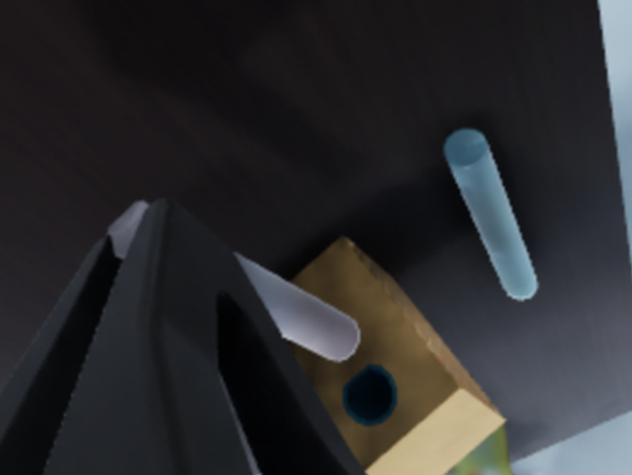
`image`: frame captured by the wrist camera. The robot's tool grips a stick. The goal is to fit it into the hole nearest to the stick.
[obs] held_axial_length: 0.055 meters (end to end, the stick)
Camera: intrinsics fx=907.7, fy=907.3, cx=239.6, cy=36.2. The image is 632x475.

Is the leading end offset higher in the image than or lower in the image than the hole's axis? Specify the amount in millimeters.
6 mm higher
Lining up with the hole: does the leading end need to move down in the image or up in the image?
Down
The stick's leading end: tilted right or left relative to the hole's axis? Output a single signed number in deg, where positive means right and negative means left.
6
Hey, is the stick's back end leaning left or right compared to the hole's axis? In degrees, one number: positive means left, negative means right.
6
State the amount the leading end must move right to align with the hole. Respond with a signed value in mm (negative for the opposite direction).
-1
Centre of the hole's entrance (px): (369, 394)
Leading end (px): (339, 337)
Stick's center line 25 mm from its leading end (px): (259, 296)
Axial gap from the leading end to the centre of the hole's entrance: 14 mm
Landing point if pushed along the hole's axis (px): (369, 357)
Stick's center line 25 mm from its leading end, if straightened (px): (273, 294)
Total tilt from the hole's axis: 6°
